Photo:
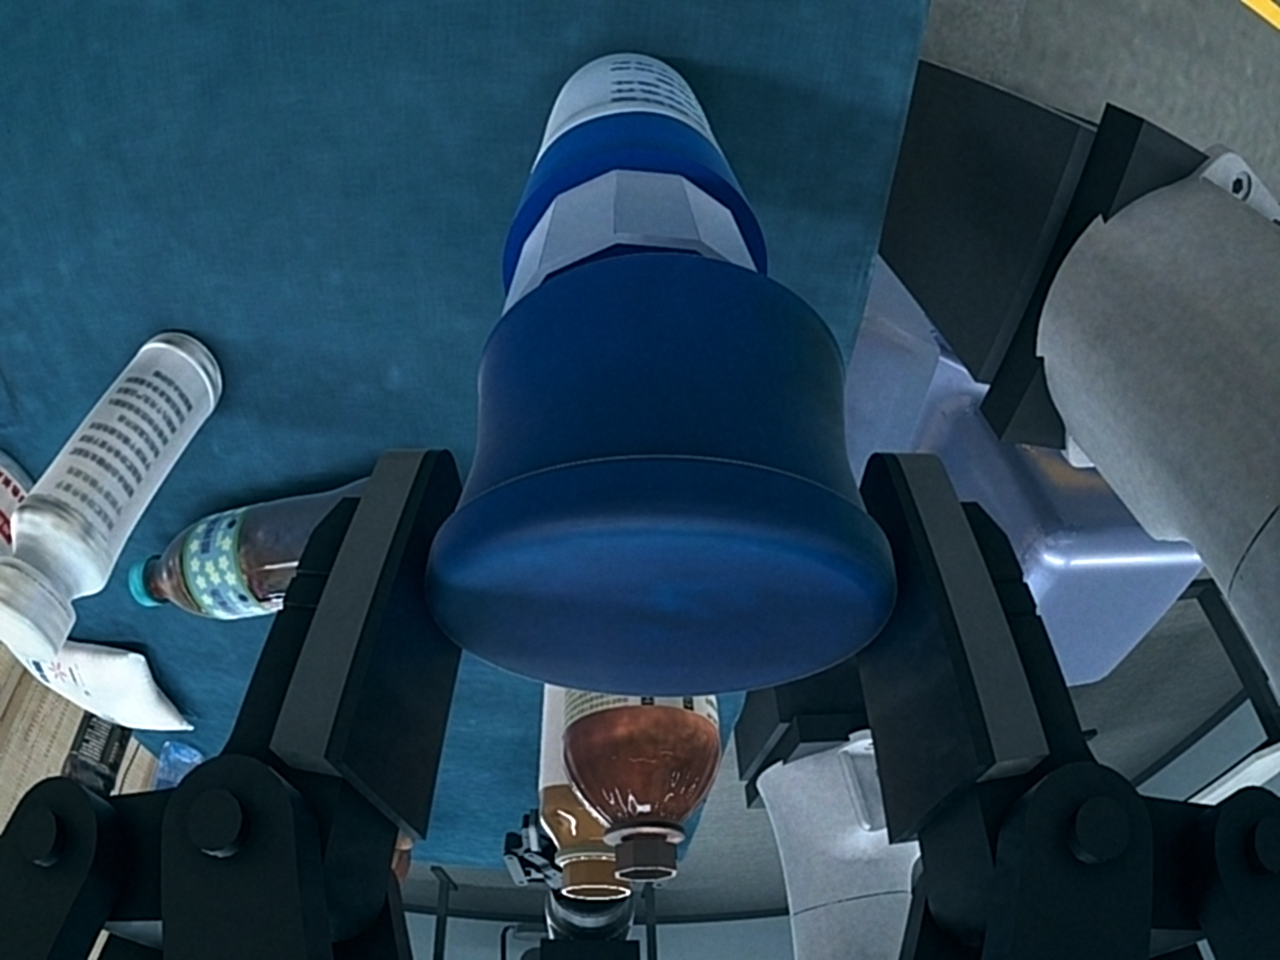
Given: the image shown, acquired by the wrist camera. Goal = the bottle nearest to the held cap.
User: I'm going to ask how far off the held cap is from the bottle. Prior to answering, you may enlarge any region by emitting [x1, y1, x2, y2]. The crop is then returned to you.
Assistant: [310, 70, 1060, 820]
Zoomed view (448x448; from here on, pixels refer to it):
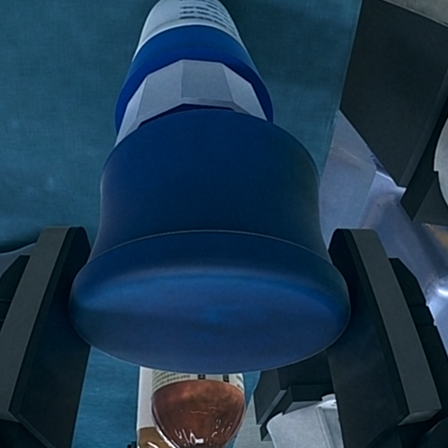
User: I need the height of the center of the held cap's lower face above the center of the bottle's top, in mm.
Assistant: 6.8 mm
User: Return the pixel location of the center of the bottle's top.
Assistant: (197, 178)
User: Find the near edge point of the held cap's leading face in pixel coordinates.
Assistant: (202, 107)
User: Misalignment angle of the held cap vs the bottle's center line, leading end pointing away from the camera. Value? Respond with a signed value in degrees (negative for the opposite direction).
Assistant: -13
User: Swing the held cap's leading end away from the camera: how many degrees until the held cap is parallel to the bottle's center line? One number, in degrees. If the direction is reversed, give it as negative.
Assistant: 13
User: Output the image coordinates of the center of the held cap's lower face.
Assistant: (210, 196)
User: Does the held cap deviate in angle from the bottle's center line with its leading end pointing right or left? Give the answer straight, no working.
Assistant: right
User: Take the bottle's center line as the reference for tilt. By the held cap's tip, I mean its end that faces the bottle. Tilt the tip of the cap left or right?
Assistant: Left
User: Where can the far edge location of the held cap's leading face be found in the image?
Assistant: (214, 255)
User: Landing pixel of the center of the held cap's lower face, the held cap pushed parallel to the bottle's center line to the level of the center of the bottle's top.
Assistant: (208, 179)
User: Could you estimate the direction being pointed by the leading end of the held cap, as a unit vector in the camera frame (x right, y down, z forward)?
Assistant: [0.02, -0.83, 0.56]
